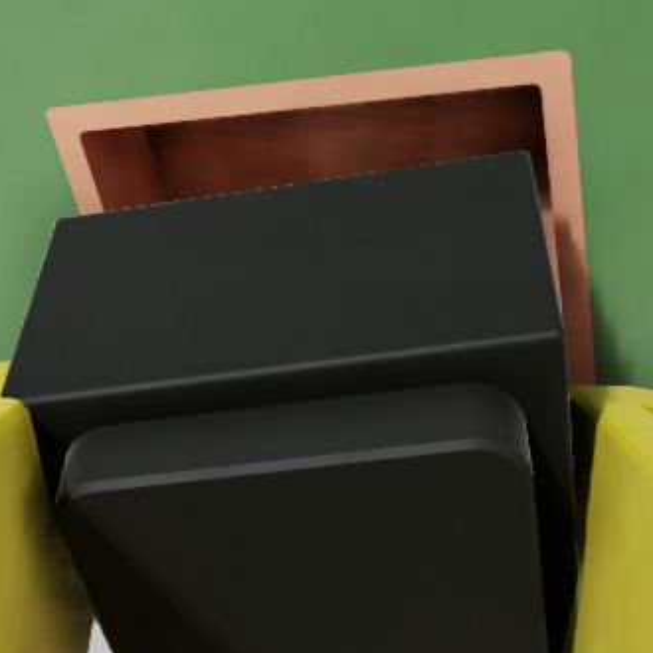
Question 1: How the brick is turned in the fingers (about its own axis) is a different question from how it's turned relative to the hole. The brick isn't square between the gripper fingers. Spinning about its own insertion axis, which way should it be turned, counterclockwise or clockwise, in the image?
clockwise

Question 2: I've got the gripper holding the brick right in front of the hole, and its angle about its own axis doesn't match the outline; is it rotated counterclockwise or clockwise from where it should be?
It's rotated 1.8° clockwise from where it should be.

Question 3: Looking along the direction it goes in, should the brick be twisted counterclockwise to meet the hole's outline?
Yes.

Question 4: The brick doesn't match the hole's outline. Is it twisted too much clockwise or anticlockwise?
clockwise

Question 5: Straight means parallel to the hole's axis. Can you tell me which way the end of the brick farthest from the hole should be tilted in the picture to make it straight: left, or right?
Left
